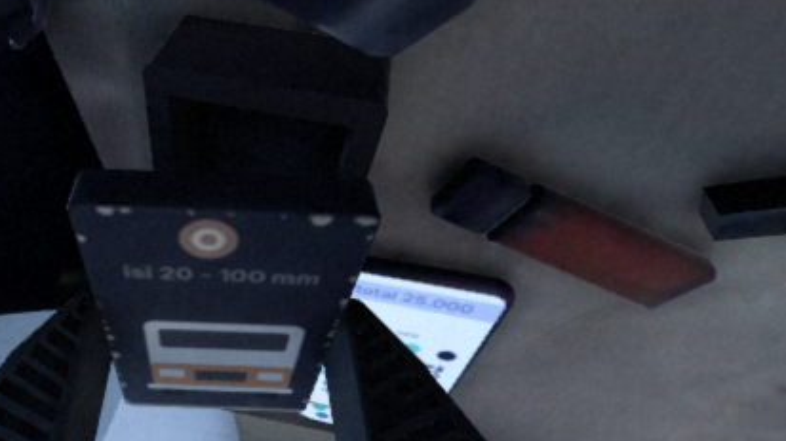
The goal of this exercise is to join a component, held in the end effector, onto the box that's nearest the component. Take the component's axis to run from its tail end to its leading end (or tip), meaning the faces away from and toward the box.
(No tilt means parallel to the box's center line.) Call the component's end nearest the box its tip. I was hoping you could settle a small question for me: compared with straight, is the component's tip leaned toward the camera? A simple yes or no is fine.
No
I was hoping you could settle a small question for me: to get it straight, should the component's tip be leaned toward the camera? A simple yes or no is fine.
Yes
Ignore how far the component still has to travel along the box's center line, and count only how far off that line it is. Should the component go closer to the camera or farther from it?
Closer
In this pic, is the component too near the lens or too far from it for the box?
Too far
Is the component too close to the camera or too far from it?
Too far
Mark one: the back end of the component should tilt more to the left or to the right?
left
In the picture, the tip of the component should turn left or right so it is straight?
right
